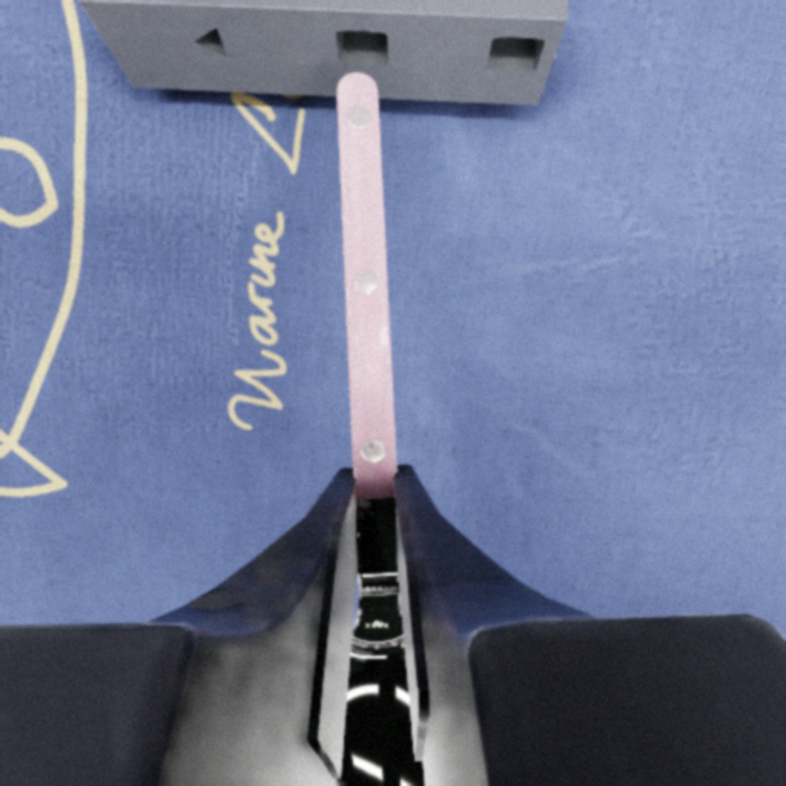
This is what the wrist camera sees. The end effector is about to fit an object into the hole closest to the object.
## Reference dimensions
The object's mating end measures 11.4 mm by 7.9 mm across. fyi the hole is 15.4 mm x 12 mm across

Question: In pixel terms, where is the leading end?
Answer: (356, 80)

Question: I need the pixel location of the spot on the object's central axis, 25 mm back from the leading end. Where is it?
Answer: (360, 166)

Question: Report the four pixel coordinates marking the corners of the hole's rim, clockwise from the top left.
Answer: (335, 30), (387, 32), (388, 66), (339, 64)

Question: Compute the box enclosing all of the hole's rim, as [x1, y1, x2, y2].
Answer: [335, 30, 388, 66]

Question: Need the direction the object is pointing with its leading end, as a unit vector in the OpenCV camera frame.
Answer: [-0.05, -1.00, 0.06]

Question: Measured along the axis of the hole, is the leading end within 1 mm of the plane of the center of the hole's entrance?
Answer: No

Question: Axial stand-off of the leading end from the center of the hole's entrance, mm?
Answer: 19 mm

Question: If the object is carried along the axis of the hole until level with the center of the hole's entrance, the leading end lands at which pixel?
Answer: (361, 23)

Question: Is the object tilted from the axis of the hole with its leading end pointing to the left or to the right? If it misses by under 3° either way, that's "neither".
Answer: Left

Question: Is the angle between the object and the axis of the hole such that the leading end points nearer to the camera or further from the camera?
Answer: Nearer

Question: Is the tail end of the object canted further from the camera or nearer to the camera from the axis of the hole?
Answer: Further

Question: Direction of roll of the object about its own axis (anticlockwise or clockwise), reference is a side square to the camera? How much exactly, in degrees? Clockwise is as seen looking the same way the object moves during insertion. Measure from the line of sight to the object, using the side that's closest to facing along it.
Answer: Clockwise, 3.0°

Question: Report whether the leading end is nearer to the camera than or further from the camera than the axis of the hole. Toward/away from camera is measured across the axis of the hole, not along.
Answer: Nearer

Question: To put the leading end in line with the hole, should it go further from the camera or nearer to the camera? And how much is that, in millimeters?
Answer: Further, 8 mm
